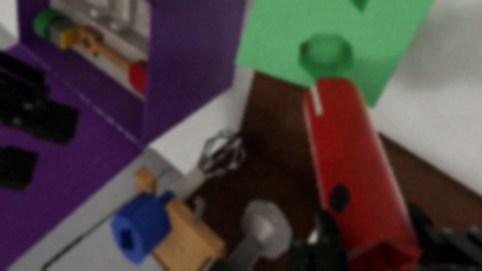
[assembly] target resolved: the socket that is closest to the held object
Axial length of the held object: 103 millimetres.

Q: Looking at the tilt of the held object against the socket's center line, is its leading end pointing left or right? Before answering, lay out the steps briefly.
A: Leading end at [326, 81]
50 mm back along its center line: [345, 148]
If it were straight, that would be at [328, 144]
The difference has a component of 17.6 px right
At about 1.93 px/mm, that's 17.6 / 1.93 = 9.1 mm
Its rear end leans asin(9.1 / 50) = 10° that way, so its leading end points left
Final answer: Left
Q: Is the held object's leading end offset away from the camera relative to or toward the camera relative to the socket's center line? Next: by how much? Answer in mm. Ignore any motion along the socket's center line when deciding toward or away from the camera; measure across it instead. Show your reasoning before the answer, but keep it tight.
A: Leading end at [326, 81], socket at [325, 56]
Gap along the axis ≈ 11.6 mm
Pushed straight in, it lands at [326, 69]
Its miss has a component of 12.7 px away from the camera
Scale that way ≈ 1.24 px/mm
Offset = 12.7 / 1.24 = 10.2 mm
Final answer: 10.2 mm away
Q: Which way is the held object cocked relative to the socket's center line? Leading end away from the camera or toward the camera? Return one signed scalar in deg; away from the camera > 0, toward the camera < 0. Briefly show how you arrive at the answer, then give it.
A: Leading end at [326, 81]
50 mm back along its center line: [345, 148]
If it were straight, that would be at [328, 144]
The difference has a component of 5.4 px away from the camera
At about 1.41 px/mm, that's 5.4 / 1.41 = 3.8 mm
Its rear end leans asin(3.8 / 50) = 4° that way, so its leading end points toward the camera
Final answer: -4
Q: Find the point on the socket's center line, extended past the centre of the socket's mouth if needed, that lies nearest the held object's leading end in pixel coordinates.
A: [326, 68]
